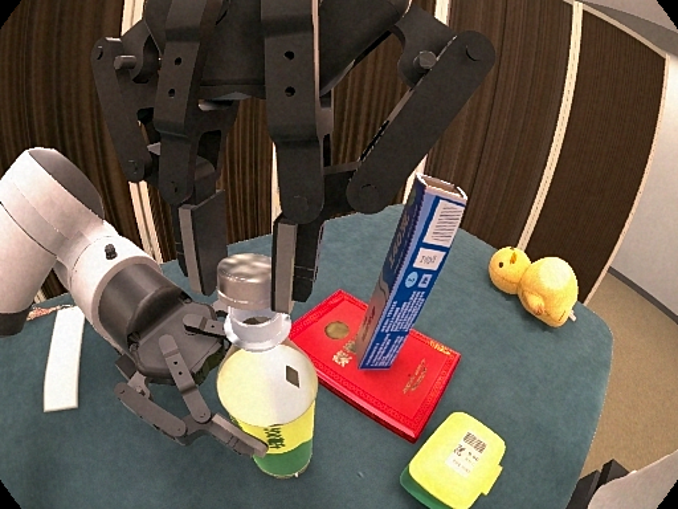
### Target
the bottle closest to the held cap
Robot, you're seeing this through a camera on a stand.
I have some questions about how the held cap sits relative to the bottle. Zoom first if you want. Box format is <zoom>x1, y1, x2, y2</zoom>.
<zoom>180, 200, 320, 340</zoom>
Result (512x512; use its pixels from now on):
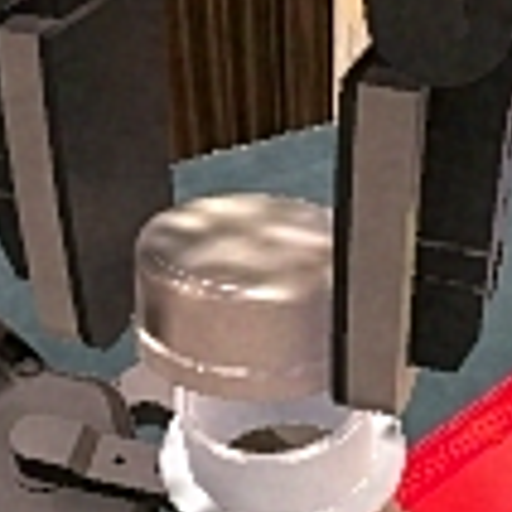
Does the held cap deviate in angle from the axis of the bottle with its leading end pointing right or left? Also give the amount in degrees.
6° left
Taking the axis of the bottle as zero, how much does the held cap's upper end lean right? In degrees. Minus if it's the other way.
6
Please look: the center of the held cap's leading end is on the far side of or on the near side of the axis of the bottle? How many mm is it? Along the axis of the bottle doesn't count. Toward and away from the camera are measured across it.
2.2 mm to the near side
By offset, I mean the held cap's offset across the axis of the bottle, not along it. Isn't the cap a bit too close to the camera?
Yes
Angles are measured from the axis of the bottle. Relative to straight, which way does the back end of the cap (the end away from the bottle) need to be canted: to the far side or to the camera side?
Camera side
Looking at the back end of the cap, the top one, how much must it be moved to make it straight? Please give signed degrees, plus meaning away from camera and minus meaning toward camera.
-11°
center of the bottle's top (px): (272, 387)
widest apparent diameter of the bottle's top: 200 px
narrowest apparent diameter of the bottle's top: 139 px
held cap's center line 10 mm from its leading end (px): (256, 256)
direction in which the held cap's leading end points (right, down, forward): [-0.15, 0.93, 0.34]
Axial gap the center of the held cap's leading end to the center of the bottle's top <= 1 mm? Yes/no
no
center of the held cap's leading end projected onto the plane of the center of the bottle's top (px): (263, 401)
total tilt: 12°
